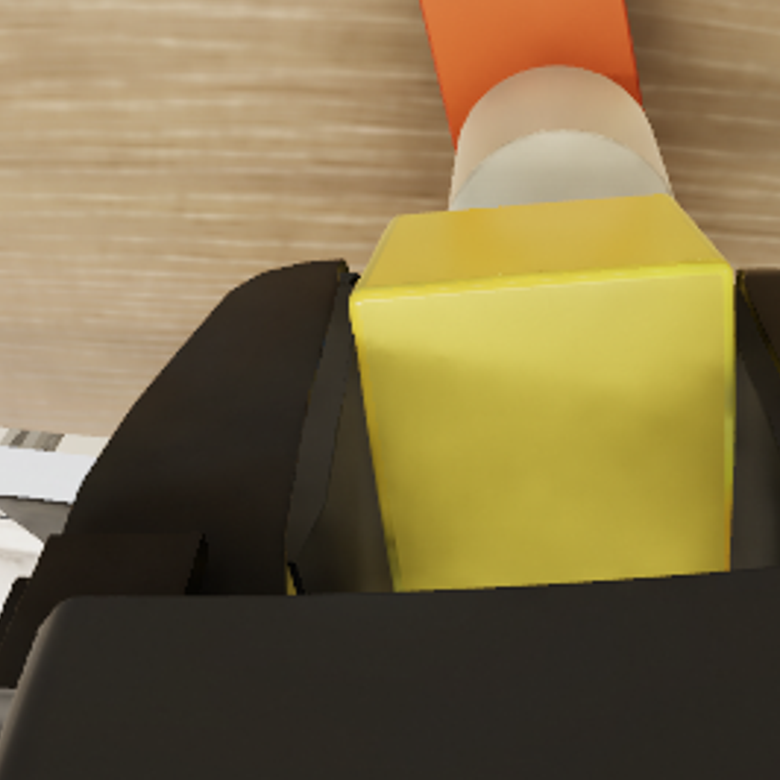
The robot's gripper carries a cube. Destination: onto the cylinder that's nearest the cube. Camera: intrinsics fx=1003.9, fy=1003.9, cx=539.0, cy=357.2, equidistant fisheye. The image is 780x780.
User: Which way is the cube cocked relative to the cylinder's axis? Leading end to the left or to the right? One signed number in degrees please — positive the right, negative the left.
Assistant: -2
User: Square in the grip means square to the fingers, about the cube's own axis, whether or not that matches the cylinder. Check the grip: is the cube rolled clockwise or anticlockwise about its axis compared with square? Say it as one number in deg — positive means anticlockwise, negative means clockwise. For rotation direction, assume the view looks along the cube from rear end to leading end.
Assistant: +1
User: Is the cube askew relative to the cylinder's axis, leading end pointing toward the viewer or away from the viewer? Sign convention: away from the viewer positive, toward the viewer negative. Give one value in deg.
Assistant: +12
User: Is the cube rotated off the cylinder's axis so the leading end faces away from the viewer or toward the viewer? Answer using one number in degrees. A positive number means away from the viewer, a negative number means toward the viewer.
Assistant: +12
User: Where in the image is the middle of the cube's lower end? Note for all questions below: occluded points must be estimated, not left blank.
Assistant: [541, 338]
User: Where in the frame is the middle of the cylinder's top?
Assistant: [563, 244]
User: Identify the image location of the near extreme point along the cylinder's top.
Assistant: [557, 130]
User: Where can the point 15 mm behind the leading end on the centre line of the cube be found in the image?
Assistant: [546, 390]
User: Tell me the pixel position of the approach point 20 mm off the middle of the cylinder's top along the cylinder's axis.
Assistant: [569, 325]
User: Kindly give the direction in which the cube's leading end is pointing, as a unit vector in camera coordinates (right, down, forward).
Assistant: [-0.03, -0.33, 0.94]
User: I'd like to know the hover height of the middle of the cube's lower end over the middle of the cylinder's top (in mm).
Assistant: 21.6
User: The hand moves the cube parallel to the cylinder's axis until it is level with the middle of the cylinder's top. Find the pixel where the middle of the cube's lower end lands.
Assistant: [539, 249]
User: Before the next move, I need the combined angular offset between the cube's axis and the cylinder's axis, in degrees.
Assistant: 12
